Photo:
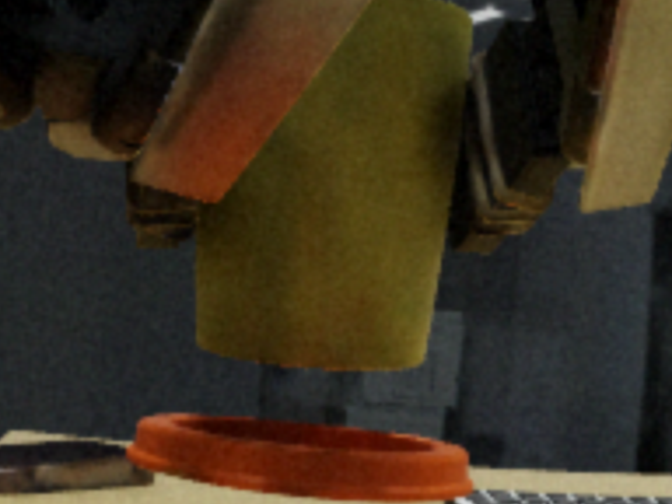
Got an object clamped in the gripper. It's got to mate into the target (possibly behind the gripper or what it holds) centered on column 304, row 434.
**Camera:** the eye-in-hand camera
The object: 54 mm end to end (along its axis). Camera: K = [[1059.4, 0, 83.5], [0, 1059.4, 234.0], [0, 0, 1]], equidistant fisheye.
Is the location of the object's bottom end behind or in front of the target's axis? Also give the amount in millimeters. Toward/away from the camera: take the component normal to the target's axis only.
Can't tell exactly from this view: probably between 2.0 mm behind and 29.0 mm behind. I'd look again from closer, or from another side.
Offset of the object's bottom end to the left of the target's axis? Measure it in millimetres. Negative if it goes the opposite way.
0.4
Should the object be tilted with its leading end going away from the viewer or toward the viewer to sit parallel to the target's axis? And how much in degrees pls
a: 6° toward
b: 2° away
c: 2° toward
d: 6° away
a
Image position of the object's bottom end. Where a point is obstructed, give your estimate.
(309, 354)
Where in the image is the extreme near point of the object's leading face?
(308, 369)
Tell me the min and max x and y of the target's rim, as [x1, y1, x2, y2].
[175, 419, 436, 451]
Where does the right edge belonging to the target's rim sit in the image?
(436, 445)
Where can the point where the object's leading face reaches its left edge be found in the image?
(196, 344)
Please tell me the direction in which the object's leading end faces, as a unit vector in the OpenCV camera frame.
[-0.07, 1.00, 0.02]
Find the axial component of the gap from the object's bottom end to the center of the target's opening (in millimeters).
11.9 mm
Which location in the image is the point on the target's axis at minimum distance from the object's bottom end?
(312, 354)
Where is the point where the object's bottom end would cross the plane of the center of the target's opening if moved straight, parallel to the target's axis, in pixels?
(302, 429)
